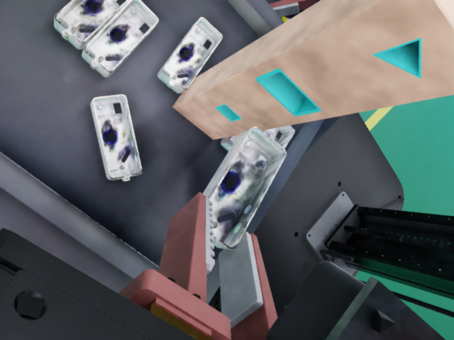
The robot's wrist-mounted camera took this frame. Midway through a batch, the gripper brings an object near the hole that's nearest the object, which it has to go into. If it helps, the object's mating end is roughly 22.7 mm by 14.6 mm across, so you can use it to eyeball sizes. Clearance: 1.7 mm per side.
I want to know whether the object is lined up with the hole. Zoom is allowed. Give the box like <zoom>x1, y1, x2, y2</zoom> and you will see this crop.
<zoom>150, 50, 400, 300</zoom>
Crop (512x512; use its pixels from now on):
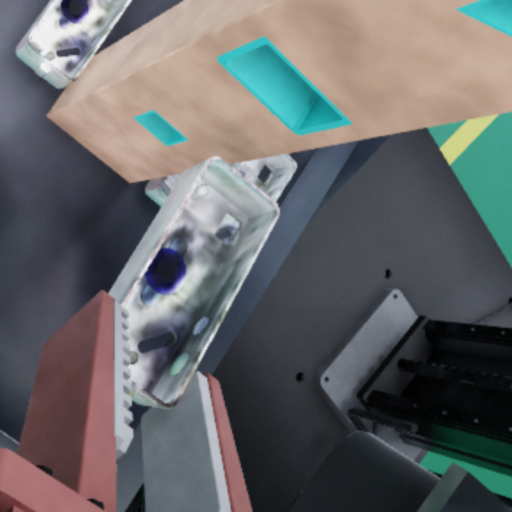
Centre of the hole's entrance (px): (282, 90)
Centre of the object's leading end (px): (236, 182)
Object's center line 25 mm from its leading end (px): (188, 265)
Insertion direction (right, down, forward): [0.50, -0.82, 0.26]
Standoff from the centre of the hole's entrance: 20.2 mm
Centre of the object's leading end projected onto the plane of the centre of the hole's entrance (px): (274, 119)
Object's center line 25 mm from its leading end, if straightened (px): (186, 267)
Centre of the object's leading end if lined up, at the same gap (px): (241, 158)
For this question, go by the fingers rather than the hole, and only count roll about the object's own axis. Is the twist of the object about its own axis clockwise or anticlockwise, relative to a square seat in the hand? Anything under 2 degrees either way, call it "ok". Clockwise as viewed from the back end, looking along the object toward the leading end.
Anticlockwise
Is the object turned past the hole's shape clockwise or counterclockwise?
counterclockwise
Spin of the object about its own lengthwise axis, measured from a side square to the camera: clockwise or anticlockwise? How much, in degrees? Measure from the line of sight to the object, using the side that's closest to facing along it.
Clockwise, 19 degrees
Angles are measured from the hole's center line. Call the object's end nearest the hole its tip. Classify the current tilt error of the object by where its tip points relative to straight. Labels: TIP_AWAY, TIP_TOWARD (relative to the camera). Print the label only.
TIP_AWAY
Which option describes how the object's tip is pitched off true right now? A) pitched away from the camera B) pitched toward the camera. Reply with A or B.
A
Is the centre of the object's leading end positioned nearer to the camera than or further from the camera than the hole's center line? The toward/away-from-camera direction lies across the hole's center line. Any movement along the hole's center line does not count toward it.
Further
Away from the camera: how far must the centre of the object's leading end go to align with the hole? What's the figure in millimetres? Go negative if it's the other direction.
-14.1
